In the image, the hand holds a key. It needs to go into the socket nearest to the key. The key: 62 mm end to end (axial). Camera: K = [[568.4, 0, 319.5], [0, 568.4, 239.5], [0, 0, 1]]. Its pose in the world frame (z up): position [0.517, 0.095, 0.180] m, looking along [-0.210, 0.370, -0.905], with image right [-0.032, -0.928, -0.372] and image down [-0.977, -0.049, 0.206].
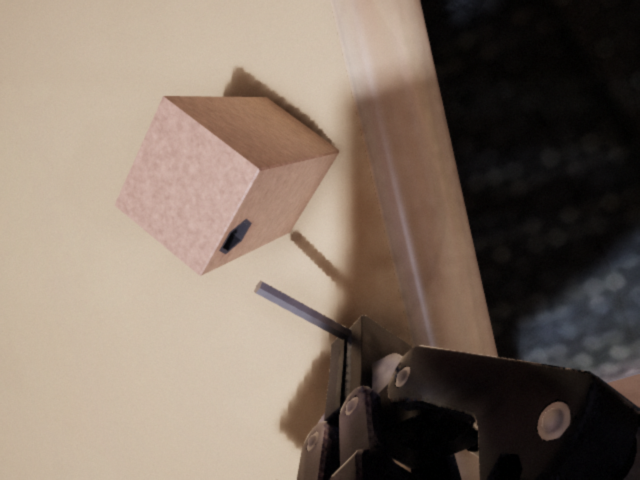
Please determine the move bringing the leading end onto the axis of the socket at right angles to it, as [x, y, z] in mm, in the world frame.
[10.0, -7.0, 7.4]
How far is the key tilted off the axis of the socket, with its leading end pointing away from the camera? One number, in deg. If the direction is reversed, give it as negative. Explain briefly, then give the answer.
If it were straight, the key would be seen about 77° from end-on
It's seen about 107° from end-on
Its tail end leans 107 - 77 = 30° away from the camera, so its leading end points towards the camera
=> -30
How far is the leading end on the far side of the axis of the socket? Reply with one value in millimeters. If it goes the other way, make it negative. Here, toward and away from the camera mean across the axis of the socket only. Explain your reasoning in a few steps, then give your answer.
Leading end at [258, 286], socket at [235, 236]
Gap along the axis ≈ 10.8 mm
Pushed straight in, it lands at [230, 263]
Its miss has a component of 12.7 px away from the camera
Scale that way ≈ 1.02 px/mm
Offset = 12.7 / 1.02 = 12.5 mm
=> 12.5
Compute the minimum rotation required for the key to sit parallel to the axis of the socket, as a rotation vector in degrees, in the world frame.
[-25, 18, 6]
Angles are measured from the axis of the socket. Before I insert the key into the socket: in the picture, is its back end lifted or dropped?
Lifted
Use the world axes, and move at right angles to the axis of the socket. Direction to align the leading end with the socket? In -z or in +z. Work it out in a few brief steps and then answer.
Move down in the image ≈ -7.0 mm, along [-0.71, 0.50, 0.49]
Move away from the camera ≈ -12.5 mm, along [-0.40, 0.28, -0.87]
z: -7.0 × 0.49 + -12.5 × -0.87 = 7.4 mm
=> +z
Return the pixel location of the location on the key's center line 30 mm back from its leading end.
[340, 331]
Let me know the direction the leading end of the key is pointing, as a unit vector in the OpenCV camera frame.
[-0.80, -0.49, -0.34]
